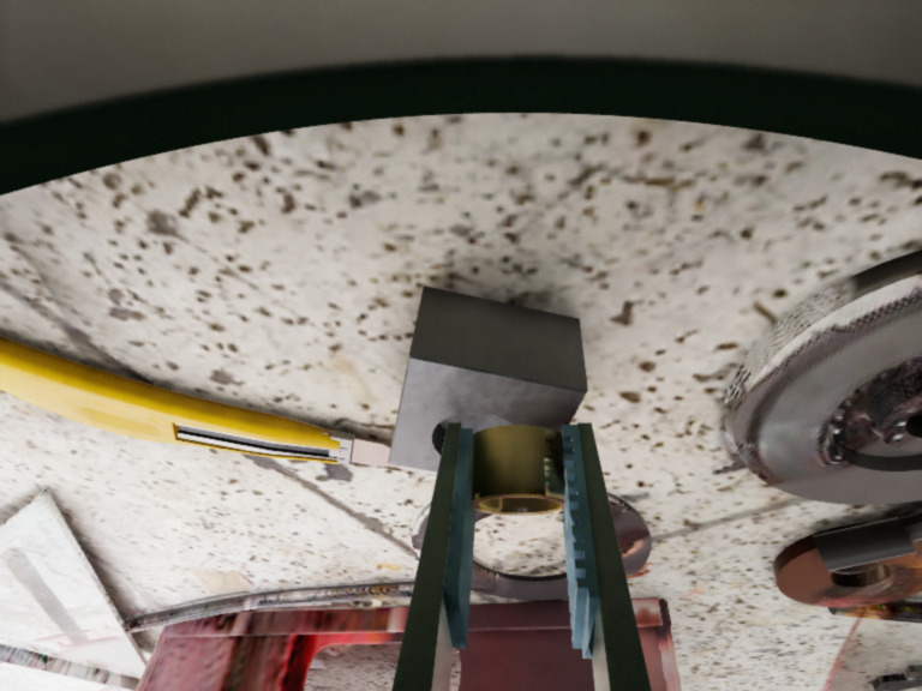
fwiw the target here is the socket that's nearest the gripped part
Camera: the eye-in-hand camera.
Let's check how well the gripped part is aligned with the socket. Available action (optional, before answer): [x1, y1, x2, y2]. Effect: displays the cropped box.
[400, 310, 710, 620]
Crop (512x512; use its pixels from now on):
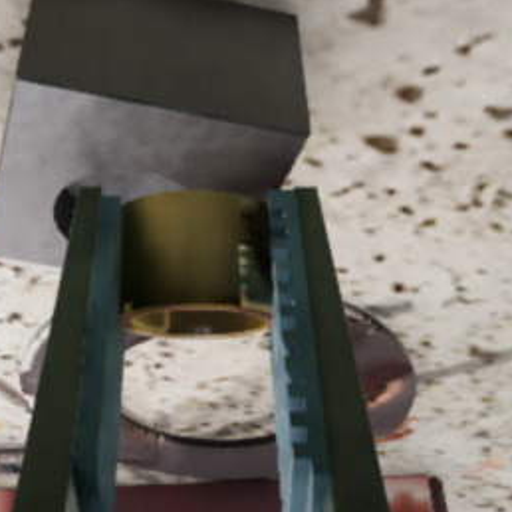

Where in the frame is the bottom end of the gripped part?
[196, 216]

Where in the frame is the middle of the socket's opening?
[128, 218]

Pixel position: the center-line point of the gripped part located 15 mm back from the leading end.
[198, 309]

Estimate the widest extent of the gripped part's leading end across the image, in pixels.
161 px

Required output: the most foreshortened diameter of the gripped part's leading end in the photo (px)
49 px

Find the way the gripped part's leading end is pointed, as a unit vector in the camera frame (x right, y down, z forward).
[0.03, -0.88, 0.47]

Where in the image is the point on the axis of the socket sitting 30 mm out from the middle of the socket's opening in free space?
[118, 370]

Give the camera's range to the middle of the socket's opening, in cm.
17.1 cm

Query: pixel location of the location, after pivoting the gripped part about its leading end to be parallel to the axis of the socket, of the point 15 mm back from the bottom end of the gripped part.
[196, 295]

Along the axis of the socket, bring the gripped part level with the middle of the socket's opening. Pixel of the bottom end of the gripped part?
[196, 172]

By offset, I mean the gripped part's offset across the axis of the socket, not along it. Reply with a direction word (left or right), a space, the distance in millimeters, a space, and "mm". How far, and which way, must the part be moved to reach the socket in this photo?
left 11.6 mm

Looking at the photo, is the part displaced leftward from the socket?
No

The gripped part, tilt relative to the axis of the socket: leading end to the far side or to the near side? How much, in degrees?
Near side, 20 degrees

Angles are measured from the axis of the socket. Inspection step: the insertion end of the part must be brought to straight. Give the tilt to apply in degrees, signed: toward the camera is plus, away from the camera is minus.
-20°

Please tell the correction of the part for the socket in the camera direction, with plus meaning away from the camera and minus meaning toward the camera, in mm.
+13.5 mm

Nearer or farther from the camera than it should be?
nearer

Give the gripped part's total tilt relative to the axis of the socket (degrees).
20 degrees
